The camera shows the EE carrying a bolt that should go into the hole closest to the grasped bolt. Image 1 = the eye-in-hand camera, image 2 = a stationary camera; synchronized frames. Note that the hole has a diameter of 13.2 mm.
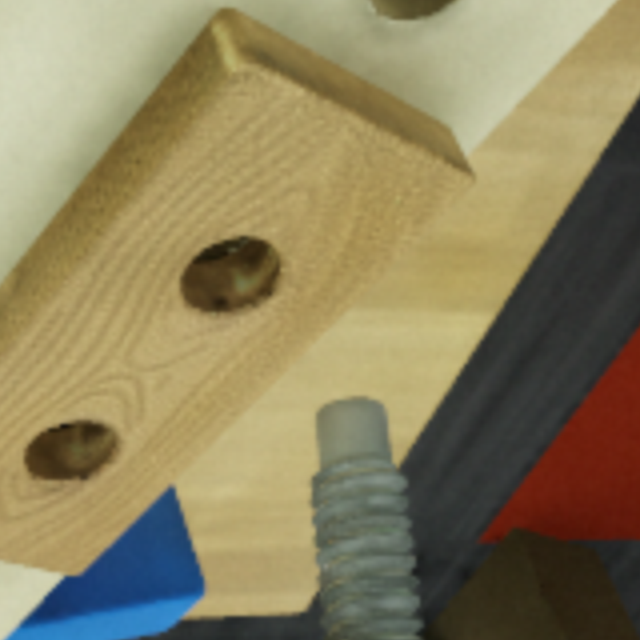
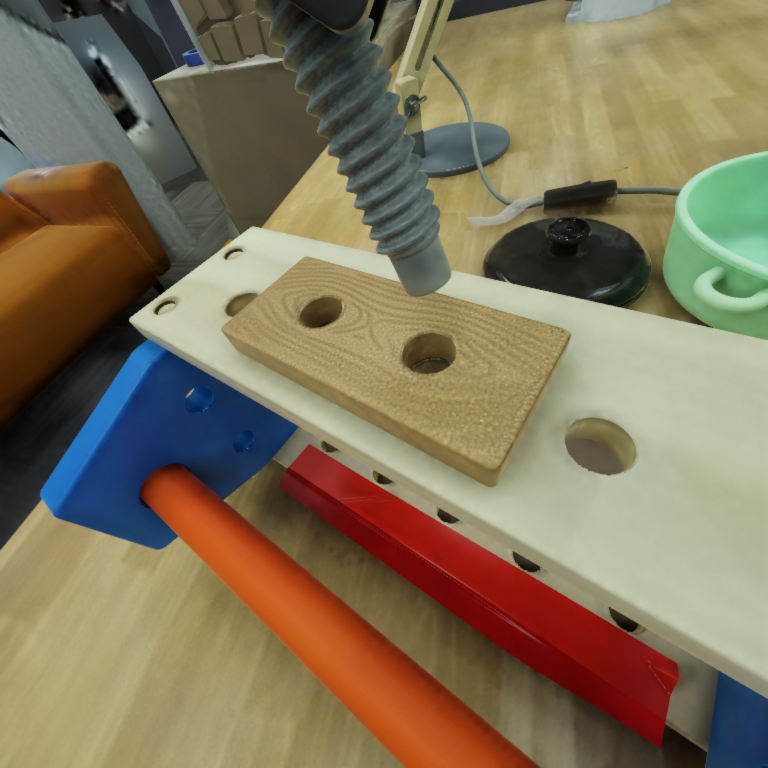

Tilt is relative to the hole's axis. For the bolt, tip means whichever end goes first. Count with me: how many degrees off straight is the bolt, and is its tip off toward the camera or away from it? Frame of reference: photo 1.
11 degrees, toward the camera.
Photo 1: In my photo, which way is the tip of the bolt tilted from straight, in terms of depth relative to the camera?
Toward the camera
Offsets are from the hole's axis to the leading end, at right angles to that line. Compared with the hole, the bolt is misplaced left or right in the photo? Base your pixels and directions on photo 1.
Right
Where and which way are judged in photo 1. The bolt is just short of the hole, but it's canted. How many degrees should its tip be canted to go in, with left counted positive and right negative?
+15°
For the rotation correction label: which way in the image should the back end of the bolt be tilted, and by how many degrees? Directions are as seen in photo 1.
Right, 15°
